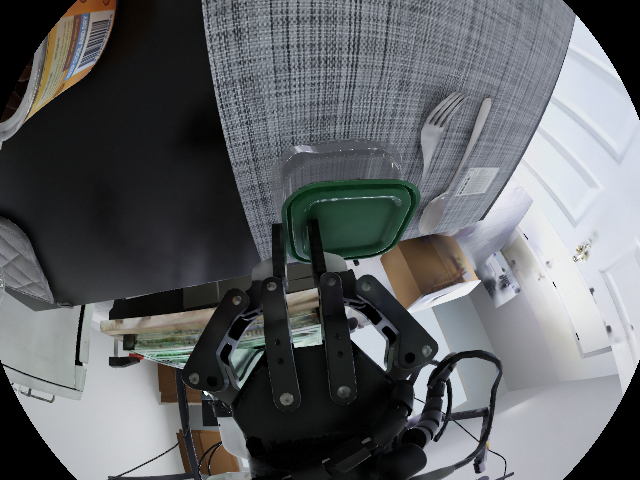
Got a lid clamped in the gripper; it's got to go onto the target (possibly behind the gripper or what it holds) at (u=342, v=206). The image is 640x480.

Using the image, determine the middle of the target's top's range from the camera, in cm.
16.7 cm
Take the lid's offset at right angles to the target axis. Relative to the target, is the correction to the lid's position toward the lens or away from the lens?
Toward the lens
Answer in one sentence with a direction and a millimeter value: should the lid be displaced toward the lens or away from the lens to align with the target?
It should be displaced 6.7 mm toward the lens.
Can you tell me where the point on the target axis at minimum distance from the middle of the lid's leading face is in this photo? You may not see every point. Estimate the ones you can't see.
(348, 218)
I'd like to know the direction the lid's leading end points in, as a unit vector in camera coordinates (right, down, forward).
[-0.13, -0.83, 0.55]
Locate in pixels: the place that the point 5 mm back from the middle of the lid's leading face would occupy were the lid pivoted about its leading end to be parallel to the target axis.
(351, 229)
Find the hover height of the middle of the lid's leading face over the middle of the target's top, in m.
0.0117
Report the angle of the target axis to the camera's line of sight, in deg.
50
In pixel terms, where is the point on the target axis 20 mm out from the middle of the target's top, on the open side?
(352, 227)
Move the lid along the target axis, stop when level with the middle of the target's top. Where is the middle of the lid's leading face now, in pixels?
(343, 212)
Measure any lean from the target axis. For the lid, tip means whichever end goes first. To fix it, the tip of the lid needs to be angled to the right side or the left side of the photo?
It needs to be angled to the left side.
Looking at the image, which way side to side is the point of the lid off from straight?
Right
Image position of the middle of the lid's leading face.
(348, 224)
